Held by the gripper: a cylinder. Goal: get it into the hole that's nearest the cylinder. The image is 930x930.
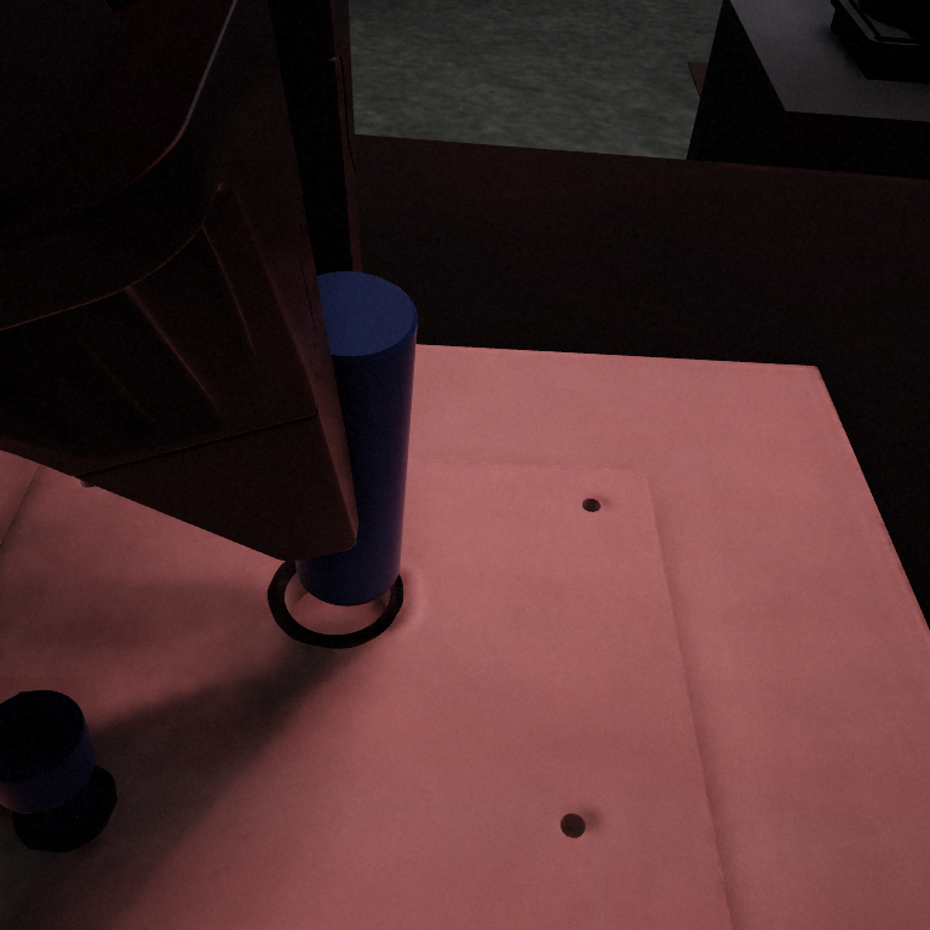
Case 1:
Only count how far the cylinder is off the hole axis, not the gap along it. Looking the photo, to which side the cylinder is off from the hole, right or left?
Right

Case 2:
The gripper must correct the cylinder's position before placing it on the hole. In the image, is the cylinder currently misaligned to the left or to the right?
To the right

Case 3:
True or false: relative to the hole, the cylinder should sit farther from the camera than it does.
True

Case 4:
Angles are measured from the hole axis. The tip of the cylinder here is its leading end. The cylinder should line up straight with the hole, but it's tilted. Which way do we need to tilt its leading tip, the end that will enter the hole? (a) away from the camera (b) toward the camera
b
